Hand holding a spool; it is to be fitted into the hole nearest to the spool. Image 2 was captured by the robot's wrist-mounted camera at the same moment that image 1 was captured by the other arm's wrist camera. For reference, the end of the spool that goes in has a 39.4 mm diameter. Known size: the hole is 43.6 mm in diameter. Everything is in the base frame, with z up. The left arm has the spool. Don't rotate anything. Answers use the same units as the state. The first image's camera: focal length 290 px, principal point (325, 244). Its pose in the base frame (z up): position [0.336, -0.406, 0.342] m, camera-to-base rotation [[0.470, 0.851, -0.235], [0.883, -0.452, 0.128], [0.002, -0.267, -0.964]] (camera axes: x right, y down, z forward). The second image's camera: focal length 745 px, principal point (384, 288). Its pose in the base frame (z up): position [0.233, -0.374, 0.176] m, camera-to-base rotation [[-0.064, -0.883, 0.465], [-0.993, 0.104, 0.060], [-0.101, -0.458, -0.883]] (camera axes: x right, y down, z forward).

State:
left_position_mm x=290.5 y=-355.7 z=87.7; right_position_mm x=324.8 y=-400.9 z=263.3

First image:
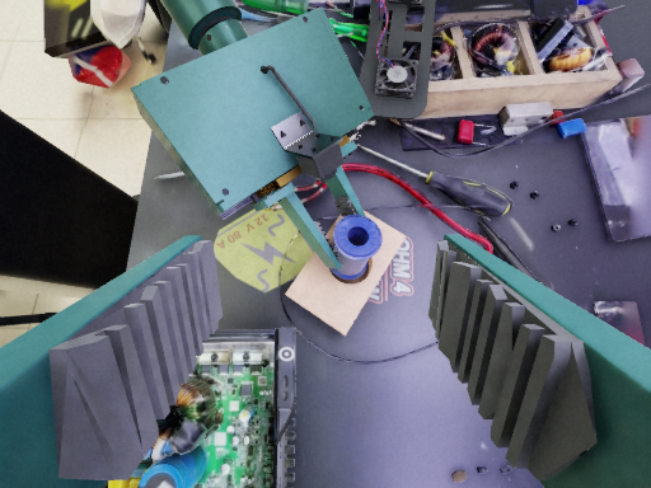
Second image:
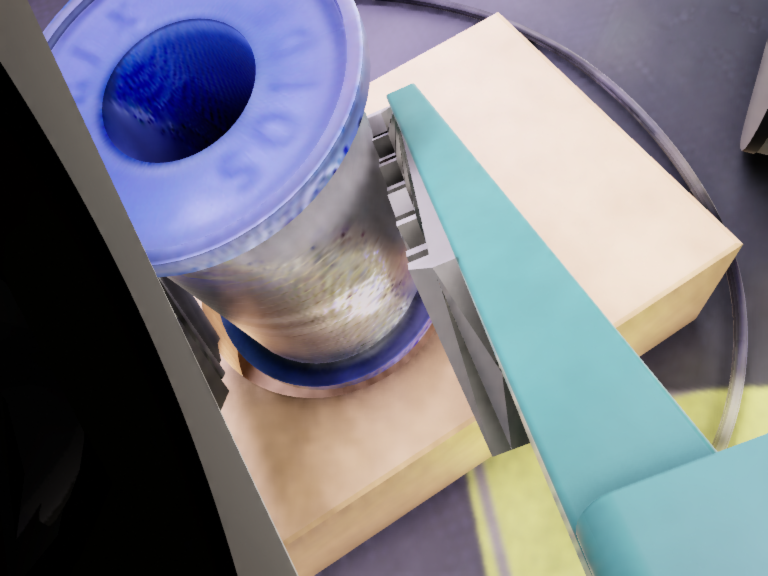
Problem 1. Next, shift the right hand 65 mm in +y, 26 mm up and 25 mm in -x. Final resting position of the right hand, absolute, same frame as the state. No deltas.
x=299.8 y=-335.9 z=289.3
